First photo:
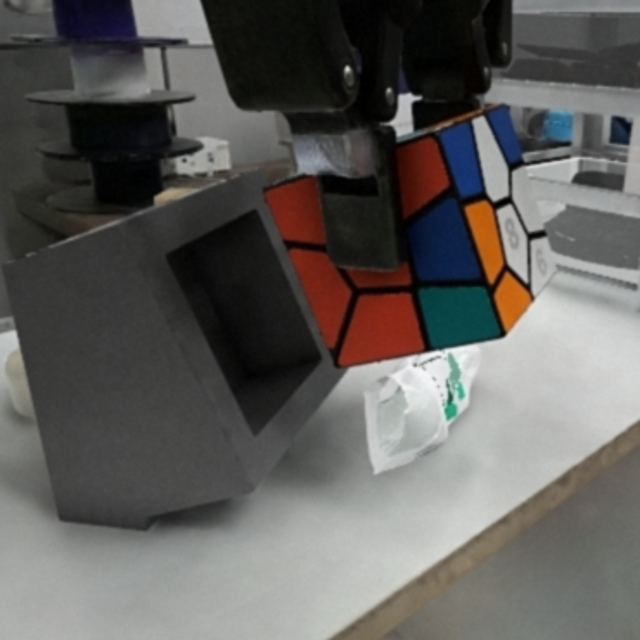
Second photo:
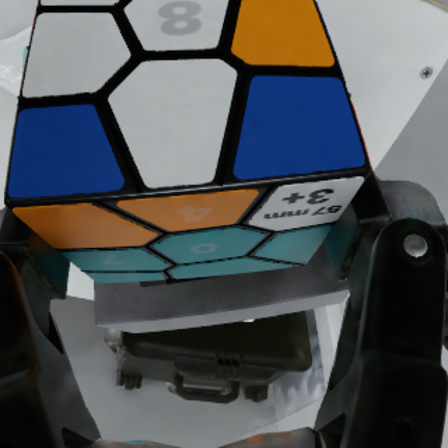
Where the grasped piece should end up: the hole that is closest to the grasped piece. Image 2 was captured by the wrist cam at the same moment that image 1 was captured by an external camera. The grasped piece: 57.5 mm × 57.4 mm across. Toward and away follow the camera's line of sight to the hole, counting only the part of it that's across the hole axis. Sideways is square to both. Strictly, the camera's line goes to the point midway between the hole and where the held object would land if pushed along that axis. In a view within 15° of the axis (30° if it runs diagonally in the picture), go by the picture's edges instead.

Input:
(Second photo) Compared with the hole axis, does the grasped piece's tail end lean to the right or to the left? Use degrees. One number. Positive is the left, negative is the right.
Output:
-9.9
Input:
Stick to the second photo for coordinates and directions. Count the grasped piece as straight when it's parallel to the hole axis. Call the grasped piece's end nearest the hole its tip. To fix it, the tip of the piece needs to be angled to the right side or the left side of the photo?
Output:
It needs to be angled to the right side.
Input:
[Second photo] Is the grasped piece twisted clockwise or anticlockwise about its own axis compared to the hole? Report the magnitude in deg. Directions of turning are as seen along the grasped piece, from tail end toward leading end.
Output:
Clockwise, 1.3°
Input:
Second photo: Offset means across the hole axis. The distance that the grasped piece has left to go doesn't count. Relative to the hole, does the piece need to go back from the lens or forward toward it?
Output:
Back from the lens, 10.1 mm.
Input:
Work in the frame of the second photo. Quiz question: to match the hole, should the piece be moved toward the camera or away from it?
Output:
Away from it
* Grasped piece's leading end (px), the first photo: (345, 254)
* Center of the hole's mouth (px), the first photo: (255, 314)
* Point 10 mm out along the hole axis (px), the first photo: (280, 307)
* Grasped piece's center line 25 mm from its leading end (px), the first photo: (411, 236)
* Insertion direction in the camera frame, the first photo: [-0.93, 0.25, 0.26]
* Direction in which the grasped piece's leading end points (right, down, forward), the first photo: [-0.89, 0.17, 0.42]
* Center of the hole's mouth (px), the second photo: (213, 195)
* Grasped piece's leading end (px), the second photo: (193, 180)
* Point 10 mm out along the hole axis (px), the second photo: (208, 185)
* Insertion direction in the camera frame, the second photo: [0.26, 0.47, 0.85]
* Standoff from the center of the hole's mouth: 39.4 mm
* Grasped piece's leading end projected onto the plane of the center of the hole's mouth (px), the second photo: (218, 221)
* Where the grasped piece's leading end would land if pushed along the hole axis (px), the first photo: (241, 286)
